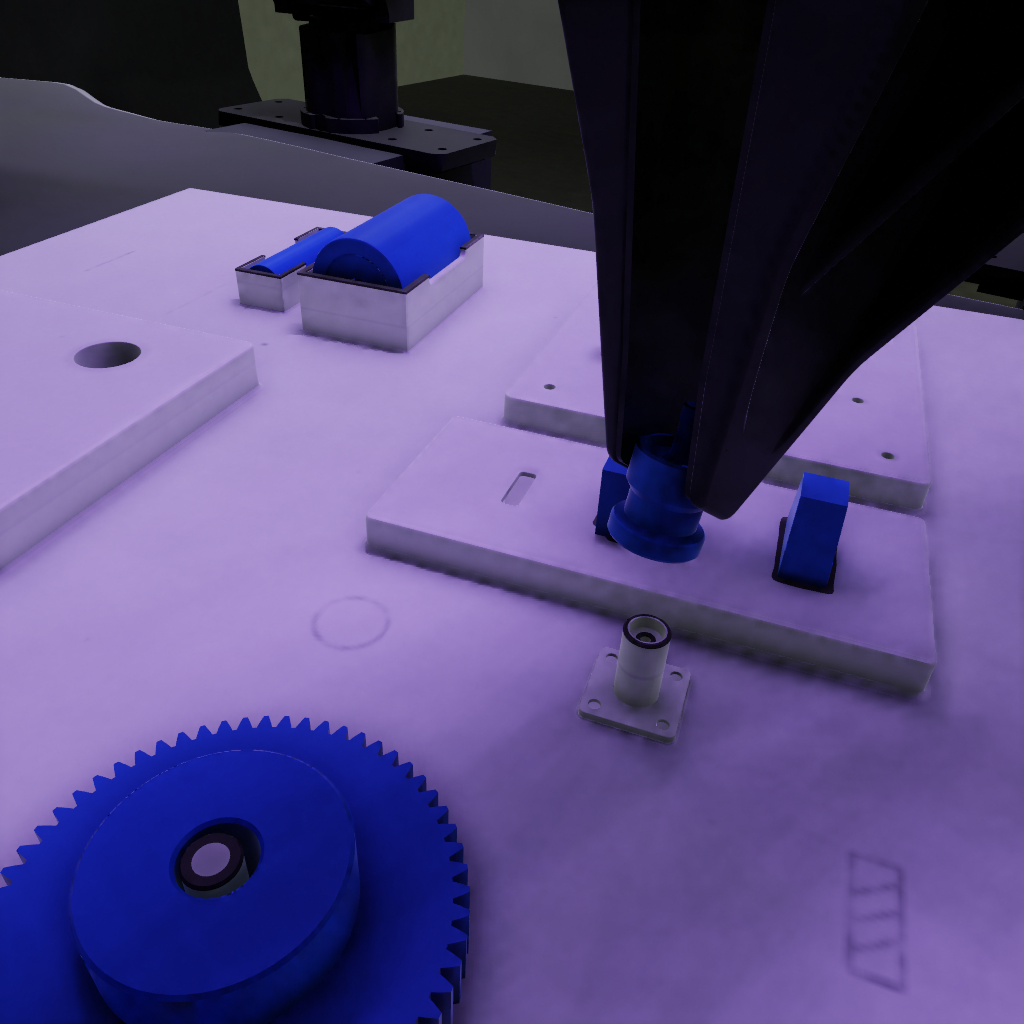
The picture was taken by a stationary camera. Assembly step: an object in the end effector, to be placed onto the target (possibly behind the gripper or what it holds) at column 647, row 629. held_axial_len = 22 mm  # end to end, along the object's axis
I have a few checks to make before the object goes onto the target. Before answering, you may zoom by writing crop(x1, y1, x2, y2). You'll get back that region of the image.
crop(430, 370, 830, 770)
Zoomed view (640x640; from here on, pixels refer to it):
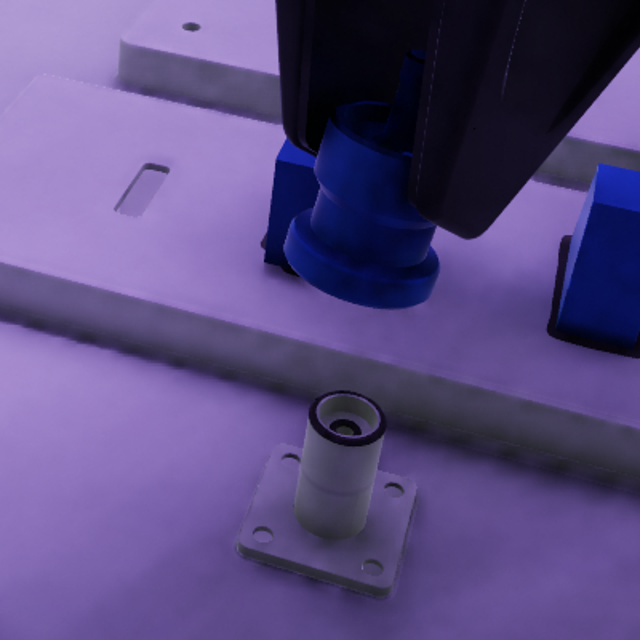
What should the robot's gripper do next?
Tilt the object's top 7° left and 11° to the near side, pivoting on its bottom. Shift the object 1.8 mm right and 3.1 mm to the far side. Then guide it straight on.
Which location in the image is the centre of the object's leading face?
(356, 271)
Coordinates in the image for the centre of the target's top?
(348, 415)
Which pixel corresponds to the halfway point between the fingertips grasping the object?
(382, 191)
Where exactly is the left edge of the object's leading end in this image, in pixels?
(282, 249)
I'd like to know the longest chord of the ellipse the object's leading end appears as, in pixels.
155
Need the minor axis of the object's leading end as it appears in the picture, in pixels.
65
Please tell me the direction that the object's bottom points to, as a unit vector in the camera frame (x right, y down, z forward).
[-0.21, 0.87, 0.44]
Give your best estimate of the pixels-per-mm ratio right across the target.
9.5
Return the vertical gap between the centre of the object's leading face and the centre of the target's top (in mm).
21.3
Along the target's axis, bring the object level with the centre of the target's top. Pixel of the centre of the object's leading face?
(328, 431)
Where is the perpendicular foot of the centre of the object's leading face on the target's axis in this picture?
(378, 256)
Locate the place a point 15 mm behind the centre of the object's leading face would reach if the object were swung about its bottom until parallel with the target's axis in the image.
(380, 139)
